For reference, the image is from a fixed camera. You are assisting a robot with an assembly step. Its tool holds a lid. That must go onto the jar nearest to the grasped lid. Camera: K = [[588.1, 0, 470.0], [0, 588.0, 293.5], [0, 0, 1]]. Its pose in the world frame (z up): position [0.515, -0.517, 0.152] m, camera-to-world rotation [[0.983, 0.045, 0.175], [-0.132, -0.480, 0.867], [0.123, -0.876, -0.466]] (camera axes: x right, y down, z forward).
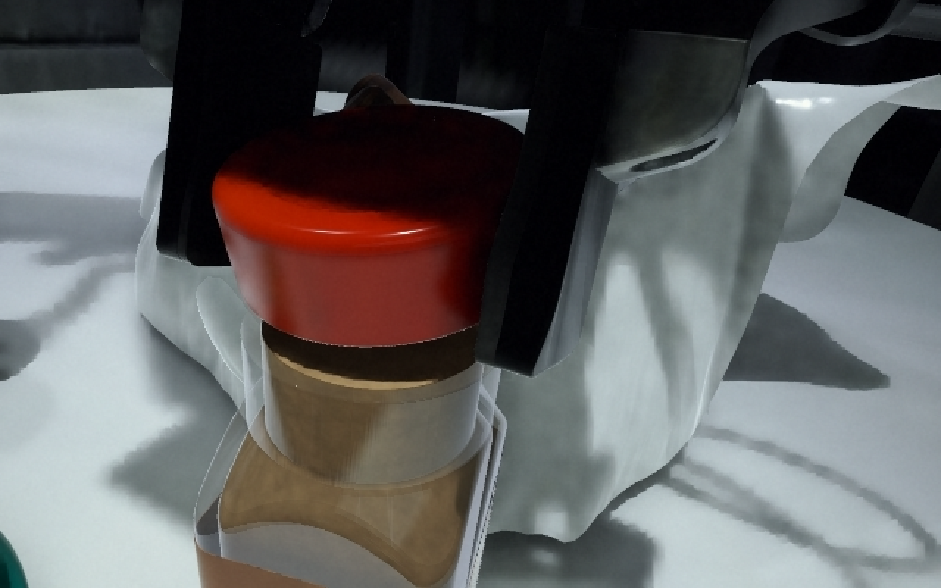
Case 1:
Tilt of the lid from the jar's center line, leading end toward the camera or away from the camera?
Away
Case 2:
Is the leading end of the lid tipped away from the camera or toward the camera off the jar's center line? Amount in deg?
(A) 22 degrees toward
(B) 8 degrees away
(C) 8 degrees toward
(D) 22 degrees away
B
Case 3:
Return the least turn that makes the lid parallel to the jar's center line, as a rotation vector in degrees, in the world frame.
[-7, 10, 0]
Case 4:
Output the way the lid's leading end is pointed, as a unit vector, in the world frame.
[0.17, 0.13, -0.98]
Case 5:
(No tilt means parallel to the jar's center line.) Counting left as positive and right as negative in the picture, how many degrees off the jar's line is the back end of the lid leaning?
10°
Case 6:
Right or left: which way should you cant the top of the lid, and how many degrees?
Right, 10 degrees
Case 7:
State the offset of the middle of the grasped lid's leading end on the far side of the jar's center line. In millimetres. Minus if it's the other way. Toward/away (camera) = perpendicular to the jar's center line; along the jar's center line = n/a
6
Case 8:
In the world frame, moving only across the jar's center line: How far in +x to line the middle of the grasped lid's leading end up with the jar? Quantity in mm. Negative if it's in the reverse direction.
-2
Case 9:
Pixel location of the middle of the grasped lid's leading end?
(391, 251)
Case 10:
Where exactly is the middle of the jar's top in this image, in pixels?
(378, 321)
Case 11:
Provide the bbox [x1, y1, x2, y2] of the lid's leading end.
[238, 185, 540, 349]
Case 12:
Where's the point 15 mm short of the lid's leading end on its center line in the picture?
(379, 157)
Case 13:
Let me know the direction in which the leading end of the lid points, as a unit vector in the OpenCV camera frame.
[0.03, 0.80, 0.60]
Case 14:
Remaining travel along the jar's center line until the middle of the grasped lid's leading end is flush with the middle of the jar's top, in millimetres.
9 mm
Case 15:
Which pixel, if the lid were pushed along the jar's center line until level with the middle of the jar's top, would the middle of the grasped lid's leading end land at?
(388, 302)
